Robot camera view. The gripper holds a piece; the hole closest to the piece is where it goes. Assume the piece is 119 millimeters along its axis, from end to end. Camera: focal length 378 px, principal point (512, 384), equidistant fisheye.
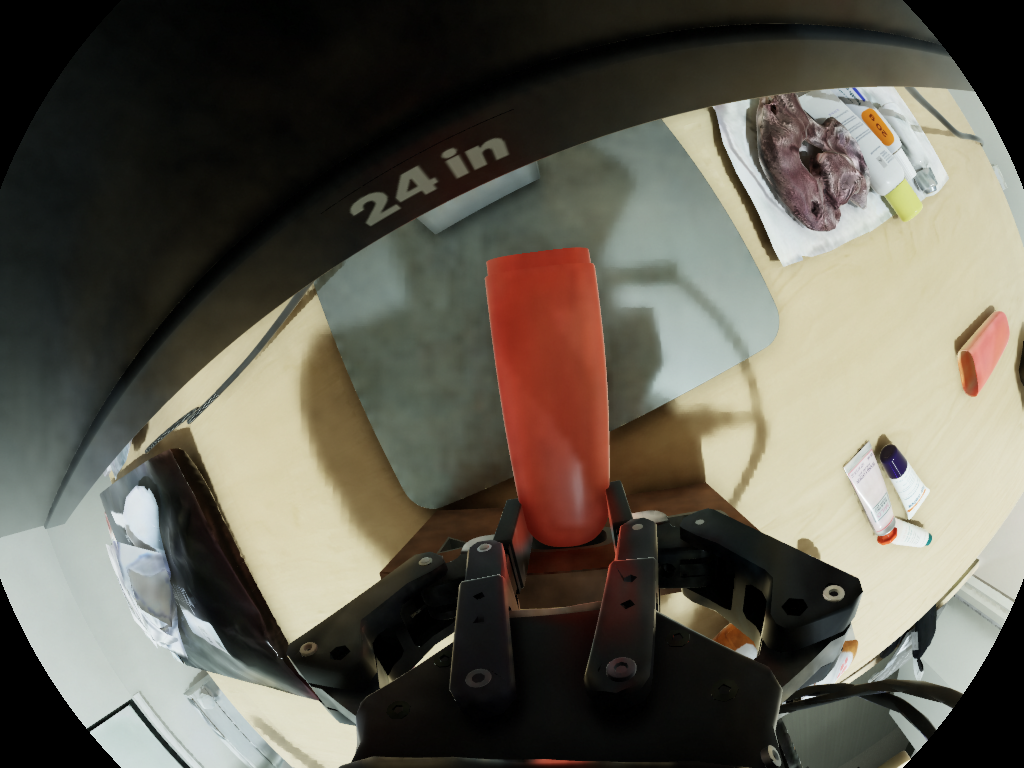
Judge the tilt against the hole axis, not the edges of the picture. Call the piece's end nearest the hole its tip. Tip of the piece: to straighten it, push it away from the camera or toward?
Toward

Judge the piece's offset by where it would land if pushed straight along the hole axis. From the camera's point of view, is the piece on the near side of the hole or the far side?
The near side.
